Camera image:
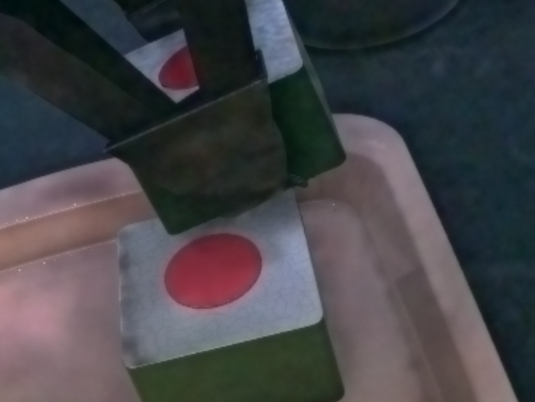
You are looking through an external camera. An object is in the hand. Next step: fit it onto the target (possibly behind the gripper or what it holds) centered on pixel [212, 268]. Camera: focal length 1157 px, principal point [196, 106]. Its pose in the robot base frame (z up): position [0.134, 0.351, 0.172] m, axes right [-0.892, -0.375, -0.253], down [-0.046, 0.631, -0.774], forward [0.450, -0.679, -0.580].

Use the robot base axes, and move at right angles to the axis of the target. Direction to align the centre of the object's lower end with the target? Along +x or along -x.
-x
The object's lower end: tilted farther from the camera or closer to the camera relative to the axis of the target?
closer
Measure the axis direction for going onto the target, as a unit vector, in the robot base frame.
[0.00, 0.00, -1.00]
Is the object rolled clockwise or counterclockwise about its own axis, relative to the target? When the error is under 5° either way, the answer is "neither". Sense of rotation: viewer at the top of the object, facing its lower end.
neither
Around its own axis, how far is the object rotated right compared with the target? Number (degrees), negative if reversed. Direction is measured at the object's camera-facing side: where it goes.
2
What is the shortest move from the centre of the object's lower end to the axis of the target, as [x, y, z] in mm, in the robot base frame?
[-0.9, 25.3, 0.0]
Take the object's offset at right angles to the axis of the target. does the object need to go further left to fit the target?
yes
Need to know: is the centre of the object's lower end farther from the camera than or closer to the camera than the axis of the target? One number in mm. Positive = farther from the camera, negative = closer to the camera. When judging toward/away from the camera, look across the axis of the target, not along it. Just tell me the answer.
21.6
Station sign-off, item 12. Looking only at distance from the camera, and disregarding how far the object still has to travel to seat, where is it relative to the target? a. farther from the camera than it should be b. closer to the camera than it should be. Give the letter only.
a
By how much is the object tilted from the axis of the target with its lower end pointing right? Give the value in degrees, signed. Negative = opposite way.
9
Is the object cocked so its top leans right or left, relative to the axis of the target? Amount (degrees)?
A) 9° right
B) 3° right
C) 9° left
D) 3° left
C
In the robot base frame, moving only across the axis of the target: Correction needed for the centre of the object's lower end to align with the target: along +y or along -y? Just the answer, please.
+y
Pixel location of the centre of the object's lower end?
[247, 152]
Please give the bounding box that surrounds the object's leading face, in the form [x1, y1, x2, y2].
[161, 73, 349, 241]
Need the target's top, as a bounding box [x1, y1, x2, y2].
[115, 180, 325, 368]
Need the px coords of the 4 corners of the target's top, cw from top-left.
[115, 225], [293, 180], [325, 319], [120, 368]
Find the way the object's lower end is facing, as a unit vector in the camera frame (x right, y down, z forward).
[0.42, 0.79, 0.44]
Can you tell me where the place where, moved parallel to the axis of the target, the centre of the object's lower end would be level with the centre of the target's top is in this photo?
[254, 175]
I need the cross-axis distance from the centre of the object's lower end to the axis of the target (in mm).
25.3 mm
